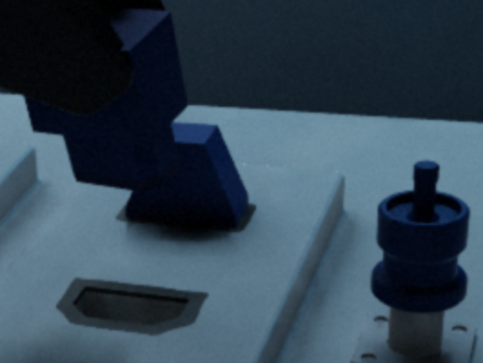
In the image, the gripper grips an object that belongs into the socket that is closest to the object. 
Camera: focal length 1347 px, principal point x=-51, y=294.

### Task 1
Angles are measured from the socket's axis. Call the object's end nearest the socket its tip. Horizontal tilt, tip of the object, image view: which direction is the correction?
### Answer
Left

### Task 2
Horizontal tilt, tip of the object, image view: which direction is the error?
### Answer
Right

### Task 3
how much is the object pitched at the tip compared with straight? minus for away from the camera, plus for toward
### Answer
-7°
